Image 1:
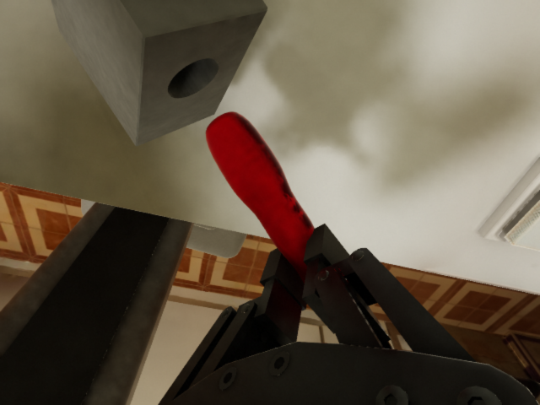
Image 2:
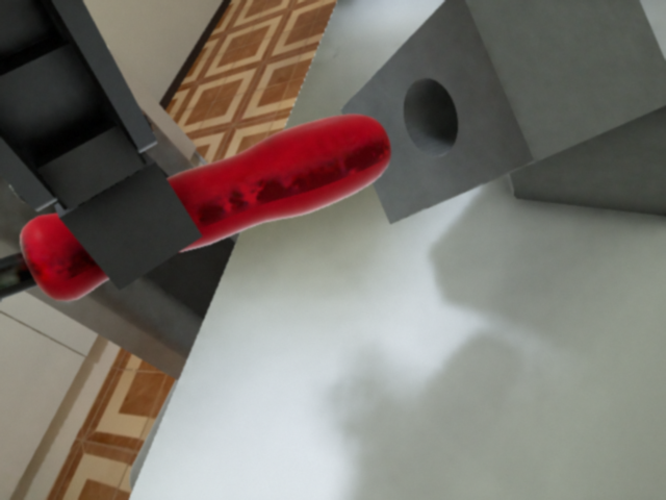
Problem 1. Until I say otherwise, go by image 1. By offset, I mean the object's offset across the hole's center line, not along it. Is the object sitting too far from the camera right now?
Yes
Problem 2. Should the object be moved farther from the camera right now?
No
